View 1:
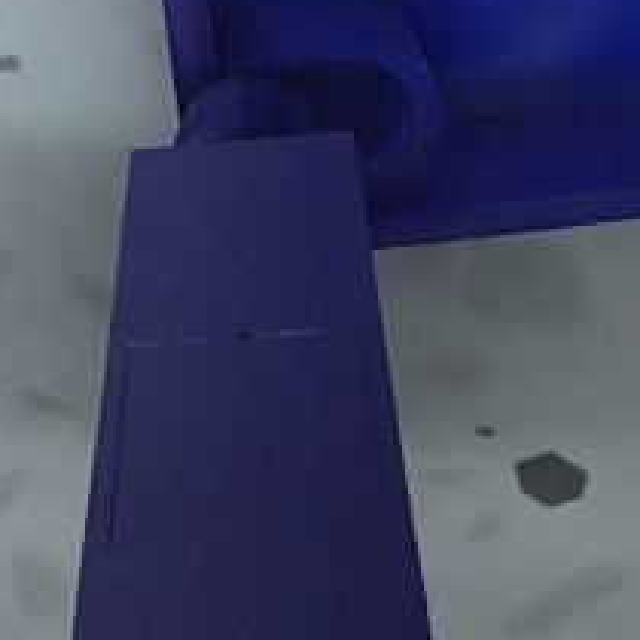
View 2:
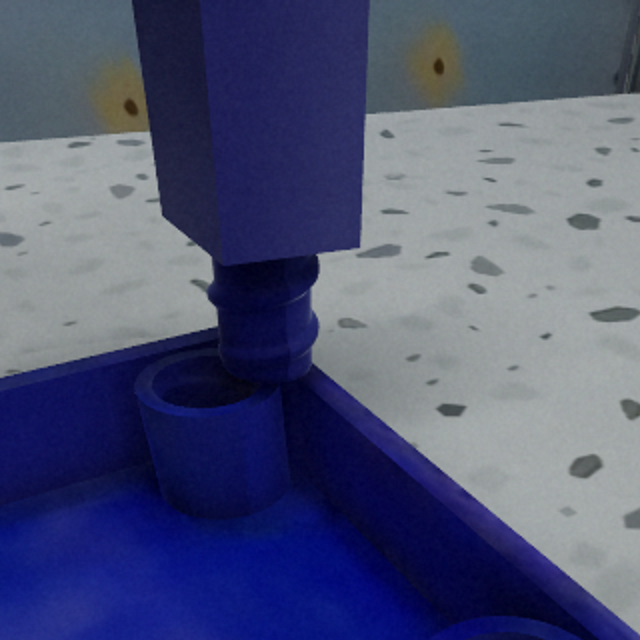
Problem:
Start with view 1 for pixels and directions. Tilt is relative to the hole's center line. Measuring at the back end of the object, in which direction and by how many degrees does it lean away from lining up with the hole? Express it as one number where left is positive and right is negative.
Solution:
+3°

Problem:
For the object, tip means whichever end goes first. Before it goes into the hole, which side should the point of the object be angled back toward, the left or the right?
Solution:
It should be angled back toward the left.

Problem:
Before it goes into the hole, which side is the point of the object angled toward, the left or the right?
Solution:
It's angled toward the right.

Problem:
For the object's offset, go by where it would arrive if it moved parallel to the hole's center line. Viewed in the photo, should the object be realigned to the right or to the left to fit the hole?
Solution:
Right

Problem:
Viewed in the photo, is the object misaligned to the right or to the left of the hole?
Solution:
Left

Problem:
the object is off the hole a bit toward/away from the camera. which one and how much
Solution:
toward, 4 mm

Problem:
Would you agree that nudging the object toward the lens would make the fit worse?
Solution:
Yes

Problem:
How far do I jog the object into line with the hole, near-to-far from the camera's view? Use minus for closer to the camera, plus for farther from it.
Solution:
+4 mm
